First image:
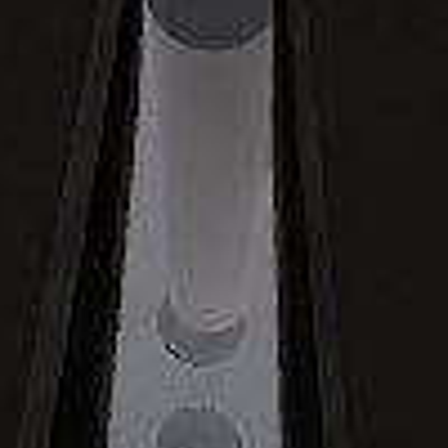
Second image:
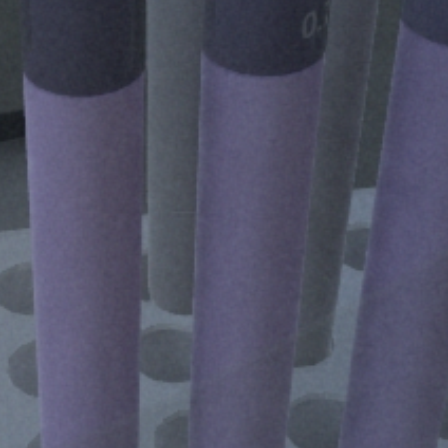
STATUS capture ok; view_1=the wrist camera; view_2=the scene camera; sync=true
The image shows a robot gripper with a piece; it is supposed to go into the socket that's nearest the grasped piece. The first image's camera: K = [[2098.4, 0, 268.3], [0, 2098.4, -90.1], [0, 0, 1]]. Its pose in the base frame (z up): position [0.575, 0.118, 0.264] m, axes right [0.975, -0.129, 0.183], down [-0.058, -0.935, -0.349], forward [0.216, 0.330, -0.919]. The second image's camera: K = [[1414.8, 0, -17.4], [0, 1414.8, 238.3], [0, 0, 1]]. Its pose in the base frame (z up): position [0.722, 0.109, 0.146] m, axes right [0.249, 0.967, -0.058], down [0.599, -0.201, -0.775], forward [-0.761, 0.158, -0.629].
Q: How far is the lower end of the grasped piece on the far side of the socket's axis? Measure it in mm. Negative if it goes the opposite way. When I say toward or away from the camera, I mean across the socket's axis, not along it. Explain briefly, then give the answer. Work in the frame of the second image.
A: The second image: lower end at [187, 299], socket at [171, 352]
The first image: lower end at [210, 295], socket at [201, 322]
Let g be the gap along the axis, d the offset away from the second image's camera, and s the offset to the right in the second image
s ≈ 1.5 mm
In the second image it looks 5.8 mm out along the axis: 0.72 g + 0.69 d = 5.8
In the first image it looks -1.2 mm across the axis (right is positive): -0.89 d - 0.45 s = -1.2
Solving: g = 7.5 mm, d = 0.6 mm
Final answer: +0.6
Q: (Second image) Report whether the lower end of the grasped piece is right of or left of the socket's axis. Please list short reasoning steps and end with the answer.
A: Lower end at [187, 299], socket at [171, 352]
Gap along the axis ≈ 7.4 mm
Pushed straight in, it lands at [185, 349]
Its miss has a component of 13.3 px right
Scale that way ≈ 9.01 px/mm
Offset = 13.3 / 9.01 = 1.5 mm
Final answer: right
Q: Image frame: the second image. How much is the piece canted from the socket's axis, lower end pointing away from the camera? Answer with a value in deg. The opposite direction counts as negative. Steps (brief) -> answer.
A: Lower end at [187, 299]
30 mm back along its center line: [191, 42]
If it were straight, that would be at [197, 64]
The difference has a component of 25.2 px away from the camera
At about 5.48 px/mm, that's 25.2 / 5.48 = 4.6 mm
Its back end leans asin(4.6 / 30) = 9° that way, so its lower end points toward the camera
Final answer: -9
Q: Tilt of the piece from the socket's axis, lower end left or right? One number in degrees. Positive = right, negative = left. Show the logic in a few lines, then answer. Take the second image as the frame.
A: Lower end at [187, 299]
30 mm back along its center line: [191, 42]
If it were straight, that would be at [197, 64]
The difference has a component of 7.6 px left
At about 10.43 px/mm, that's 7.6 / 10.43 = 0.7 mm
Its back end leans asin(0.7 / 30) = 1° that way, so its lower end points right
Final answer: +1
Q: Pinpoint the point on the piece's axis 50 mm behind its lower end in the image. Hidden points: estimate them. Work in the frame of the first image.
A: [211, 177]
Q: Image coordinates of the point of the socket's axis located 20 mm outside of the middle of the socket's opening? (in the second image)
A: [176, 211]
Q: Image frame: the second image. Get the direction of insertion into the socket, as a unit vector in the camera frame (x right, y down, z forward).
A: [0.06, 0.77, 0.63]
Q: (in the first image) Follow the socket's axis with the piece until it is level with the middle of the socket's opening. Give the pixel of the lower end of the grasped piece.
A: [199, 307]
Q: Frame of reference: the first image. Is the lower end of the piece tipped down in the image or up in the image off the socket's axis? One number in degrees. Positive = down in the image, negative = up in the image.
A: +1
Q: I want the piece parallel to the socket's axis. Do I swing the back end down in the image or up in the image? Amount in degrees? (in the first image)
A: down, 1°
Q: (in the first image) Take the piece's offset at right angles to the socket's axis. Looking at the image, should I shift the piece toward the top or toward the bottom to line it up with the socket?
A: Shift it toward the bottom of the image.
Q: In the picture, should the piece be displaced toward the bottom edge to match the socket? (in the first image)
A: Yes
